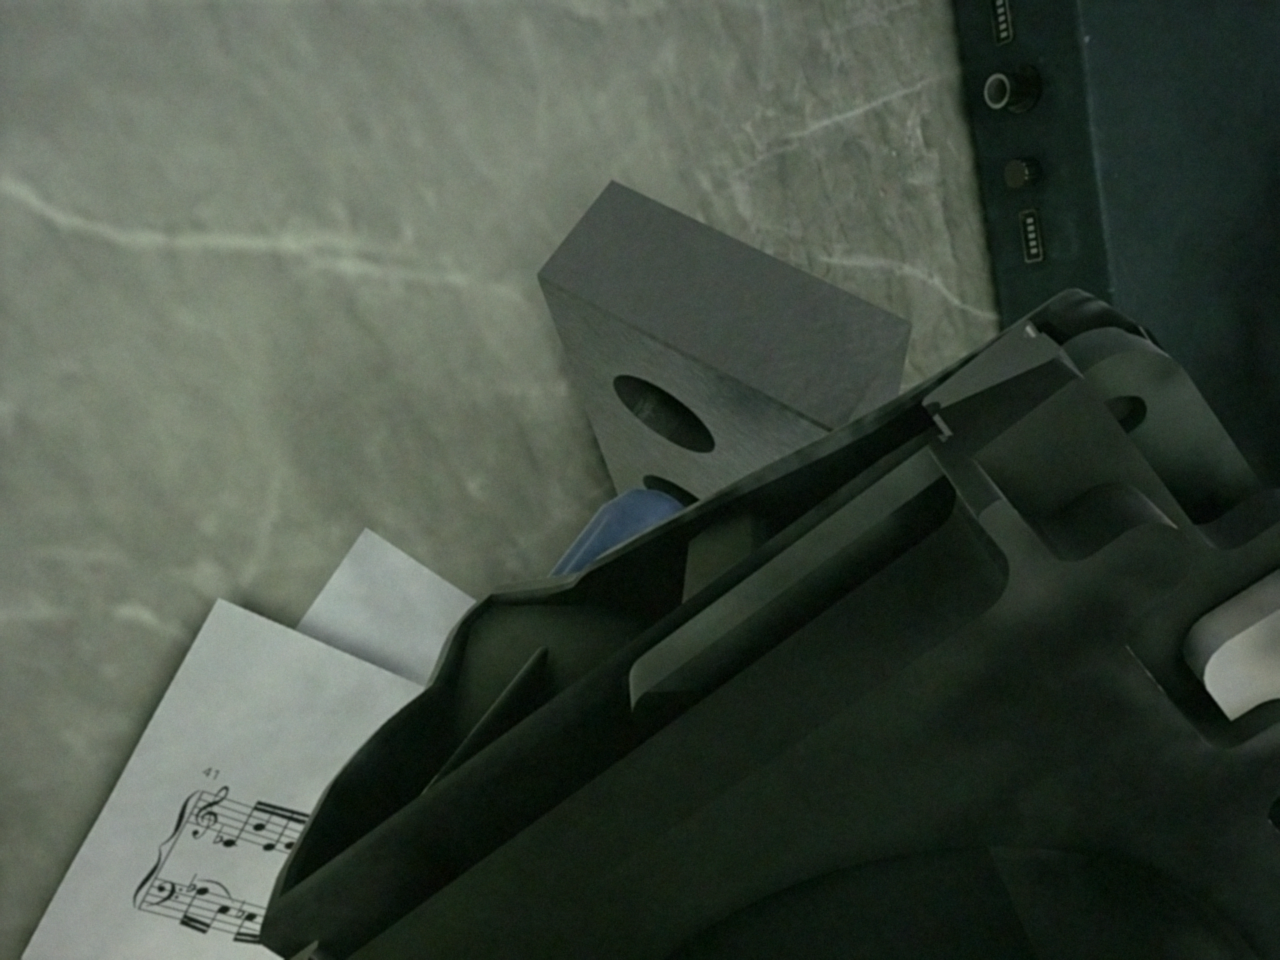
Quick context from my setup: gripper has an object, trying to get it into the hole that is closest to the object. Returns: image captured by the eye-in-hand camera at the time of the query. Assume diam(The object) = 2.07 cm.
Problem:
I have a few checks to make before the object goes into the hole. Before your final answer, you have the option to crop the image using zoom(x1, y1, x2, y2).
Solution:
zoom(540, 310, 880, 650)
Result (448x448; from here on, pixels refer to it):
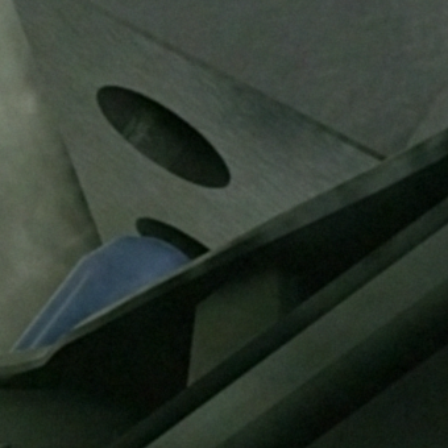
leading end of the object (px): x=175, y=261
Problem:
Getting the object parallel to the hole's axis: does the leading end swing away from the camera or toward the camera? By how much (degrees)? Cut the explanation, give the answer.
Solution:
toward, 2°
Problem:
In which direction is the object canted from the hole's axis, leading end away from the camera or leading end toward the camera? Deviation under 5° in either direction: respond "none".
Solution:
none
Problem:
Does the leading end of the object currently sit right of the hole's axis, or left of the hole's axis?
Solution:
right
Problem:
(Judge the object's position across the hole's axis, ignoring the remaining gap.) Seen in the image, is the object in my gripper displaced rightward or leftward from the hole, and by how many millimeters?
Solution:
Rightward, 11 mm
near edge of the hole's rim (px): x=176, y=114
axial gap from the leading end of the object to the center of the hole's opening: 14 mm
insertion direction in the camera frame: [0.56, -0.79, 0.27]
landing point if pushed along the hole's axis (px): x=229, y=183
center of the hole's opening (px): x=162, y=138
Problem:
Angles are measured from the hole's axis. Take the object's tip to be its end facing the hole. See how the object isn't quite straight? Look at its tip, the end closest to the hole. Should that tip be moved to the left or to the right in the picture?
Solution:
Left
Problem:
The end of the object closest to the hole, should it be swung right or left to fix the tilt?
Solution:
It should be swung left.
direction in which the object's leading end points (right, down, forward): [0.58, -0.76, 0.30]
